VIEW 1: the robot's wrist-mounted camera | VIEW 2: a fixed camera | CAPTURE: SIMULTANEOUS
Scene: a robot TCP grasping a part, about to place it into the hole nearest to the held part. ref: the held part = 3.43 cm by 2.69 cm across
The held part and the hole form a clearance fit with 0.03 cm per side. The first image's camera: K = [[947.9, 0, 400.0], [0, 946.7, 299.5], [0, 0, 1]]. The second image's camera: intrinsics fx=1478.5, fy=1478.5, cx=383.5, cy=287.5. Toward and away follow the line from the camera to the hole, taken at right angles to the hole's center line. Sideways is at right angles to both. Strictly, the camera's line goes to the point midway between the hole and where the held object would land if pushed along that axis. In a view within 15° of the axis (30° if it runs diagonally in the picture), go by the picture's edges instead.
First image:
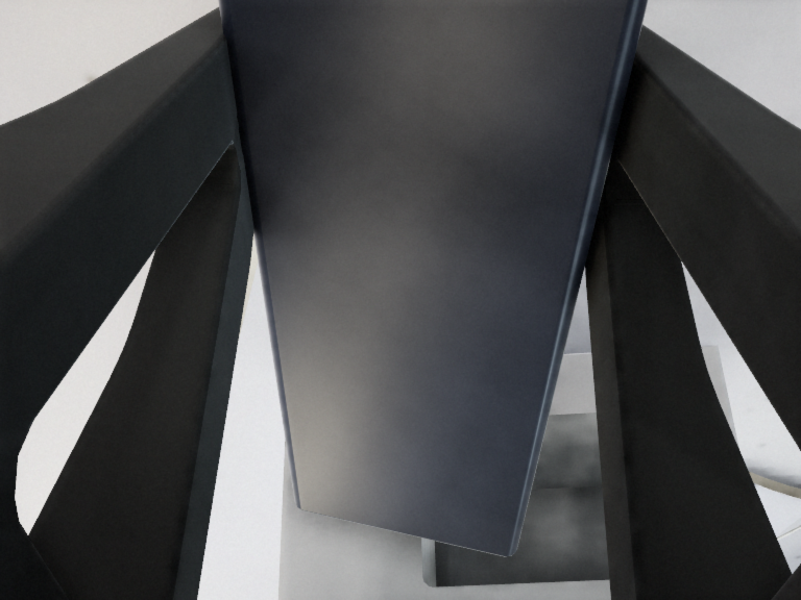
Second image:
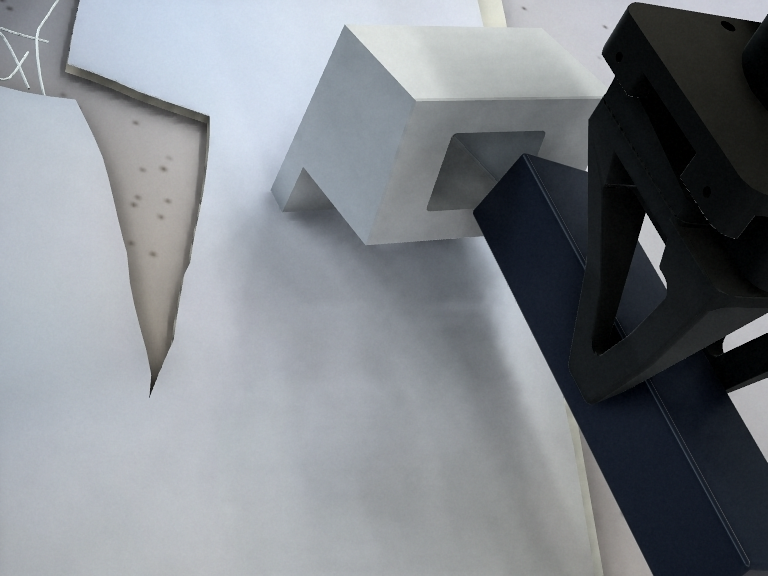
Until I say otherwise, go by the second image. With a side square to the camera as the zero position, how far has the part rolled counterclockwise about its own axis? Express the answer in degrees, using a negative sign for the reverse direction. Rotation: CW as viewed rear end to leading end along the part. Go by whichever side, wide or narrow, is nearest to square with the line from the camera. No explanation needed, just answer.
+31.4
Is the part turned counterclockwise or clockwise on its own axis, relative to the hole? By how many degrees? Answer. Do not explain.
14.3 degrees clockwise
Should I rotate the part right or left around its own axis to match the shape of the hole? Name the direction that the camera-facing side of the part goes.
Left
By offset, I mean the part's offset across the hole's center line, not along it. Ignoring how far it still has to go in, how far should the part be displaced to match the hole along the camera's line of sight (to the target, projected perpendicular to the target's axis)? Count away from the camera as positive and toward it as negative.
-16.1 mm
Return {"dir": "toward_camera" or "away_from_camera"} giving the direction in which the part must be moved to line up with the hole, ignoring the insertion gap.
{"dir": "toward_camera"}
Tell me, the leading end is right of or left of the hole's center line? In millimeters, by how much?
6.3 mm right
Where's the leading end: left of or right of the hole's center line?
Right
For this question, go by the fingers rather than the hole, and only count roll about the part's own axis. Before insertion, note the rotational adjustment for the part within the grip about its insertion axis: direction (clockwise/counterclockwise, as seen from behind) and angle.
Counterclockwise, 11.4°
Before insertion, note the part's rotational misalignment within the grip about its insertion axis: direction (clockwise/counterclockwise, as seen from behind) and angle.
Clockwise, 11.4°
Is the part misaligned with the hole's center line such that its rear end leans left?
Yes
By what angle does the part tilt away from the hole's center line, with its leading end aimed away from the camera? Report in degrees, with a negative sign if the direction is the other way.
-1.4
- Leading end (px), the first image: (421, 461)
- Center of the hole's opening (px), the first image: (528, 496)
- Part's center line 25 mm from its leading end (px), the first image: (426, 368)
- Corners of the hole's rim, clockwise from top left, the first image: (417, 422), (626, 410), (651, 578), (423, 587)
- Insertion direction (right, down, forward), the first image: [0.09, 0.49, 0.87]
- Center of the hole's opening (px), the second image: (486, 170)
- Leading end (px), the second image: (535, 192)
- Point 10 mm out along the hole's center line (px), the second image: (503, 189)
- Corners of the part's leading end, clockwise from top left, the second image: (522, 149), (601, 173), (548, 232), (469, 211)
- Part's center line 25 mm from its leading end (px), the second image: (568, 252)
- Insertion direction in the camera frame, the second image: [-0.47, -0.60, 0.64]
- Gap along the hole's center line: 6.2 mm
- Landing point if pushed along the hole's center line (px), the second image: (525, 181)
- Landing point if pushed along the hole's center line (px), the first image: (424, 474)
